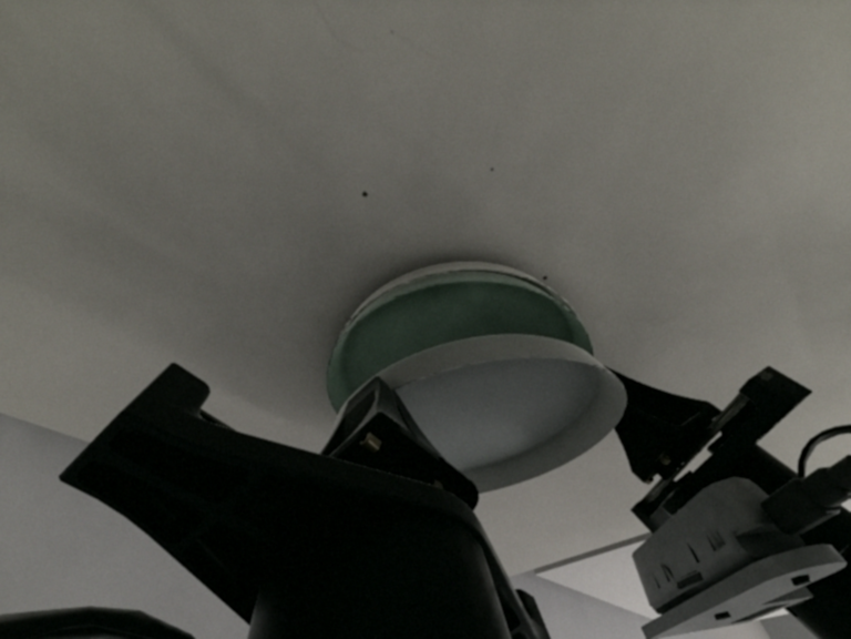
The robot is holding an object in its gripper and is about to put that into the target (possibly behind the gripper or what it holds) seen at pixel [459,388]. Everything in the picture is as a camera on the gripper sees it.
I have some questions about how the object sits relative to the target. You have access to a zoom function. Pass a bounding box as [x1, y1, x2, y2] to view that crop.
[240, 150, 680, 590]
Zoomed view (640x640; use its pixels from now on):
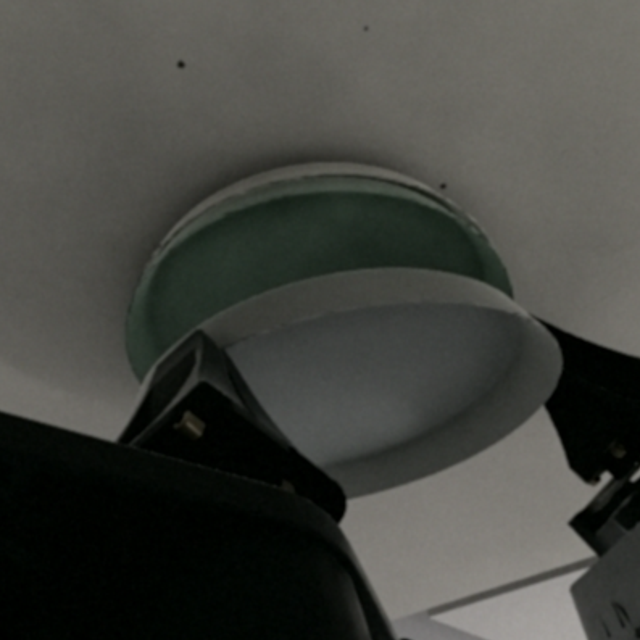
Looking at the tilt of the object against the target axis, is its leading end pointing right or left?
Left
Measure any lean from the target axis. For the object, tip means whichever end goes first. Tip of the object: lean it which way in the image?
Right
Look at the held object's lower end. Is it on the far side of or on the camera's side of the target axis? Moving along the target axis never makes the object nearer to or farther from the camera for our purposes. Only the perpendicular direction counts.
Far side
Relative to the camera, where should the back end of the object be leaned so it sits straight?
Toward the camera
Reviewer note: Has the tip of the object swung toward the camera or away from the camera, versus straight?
The tip has swung 8° toward the camera.
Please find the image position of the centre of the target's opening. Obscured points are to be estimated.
x=318, y=346
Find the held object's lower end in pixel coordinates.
x=332, y=387
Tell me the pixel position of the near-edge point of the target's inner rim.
x=290, y=195
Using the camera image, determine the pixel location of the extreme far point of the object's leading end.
x=342, y=454
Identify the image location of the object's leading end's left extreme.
x=154, y=427
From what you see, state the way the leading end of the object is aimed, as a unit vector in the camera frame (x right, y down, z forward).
[-0.15, -0.72, 0.68]
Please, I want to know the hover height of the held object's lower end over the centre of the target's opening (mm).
22.0
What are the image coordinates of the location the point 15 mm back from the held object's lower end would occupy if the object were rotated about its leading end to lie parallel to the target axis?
x=337, y=416
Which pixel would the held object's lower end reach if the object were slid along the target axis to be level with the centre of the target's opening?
x=325, y=349
